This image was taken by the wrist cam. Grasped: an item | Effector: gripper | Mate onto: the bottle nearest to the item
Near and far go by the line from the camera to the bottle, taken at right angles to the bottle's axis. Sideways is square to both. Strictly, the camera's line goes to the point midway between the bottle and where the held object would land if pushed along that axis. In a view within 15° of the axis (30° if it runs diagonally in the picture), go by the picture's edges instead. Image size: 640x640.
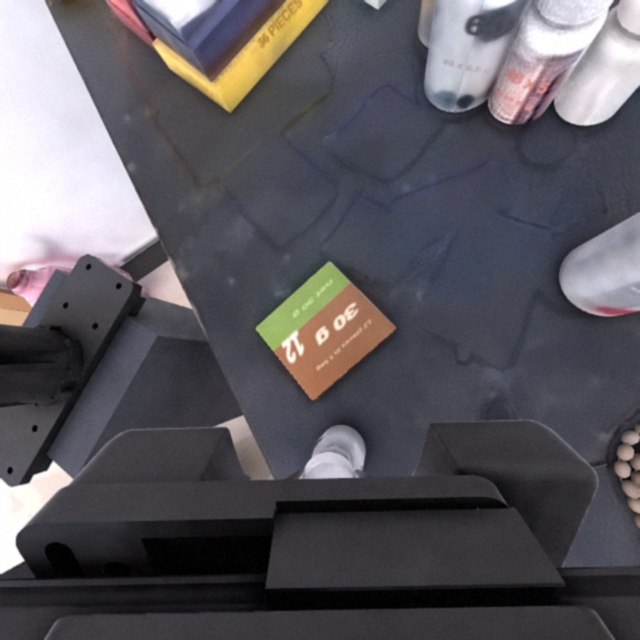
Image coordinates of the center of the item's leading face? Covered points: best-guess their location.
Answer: [328, 476]

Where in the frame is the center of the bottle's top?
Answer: [332, 469]

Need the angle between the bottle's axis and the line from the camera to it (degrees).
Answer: 21

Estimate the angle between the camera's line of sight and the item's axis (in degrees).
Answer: 31

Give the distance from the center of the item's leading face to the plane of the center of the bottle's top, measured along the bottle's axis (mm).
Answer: 11.6

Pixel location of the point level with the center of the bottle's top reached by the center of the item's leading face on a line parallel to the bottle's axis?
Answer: [332, 468]

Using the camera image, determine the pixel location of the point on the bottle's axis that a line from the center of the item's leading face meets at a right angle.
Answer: [329, 477]

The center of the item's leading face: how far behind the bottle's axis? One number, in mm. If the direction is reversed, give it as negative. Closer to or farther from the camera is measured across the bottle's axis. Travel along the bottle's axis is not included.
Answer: -0.3

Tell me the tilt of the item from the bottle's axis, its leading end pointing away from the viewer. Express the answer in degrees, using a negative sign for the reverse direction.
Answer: -6

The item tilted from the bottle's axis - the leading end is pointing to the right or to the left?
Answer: Left

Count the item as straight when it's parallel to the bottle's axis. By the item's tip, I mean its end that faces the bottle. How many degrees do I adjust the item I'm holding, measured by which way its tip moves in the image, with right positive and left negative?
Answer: 14°
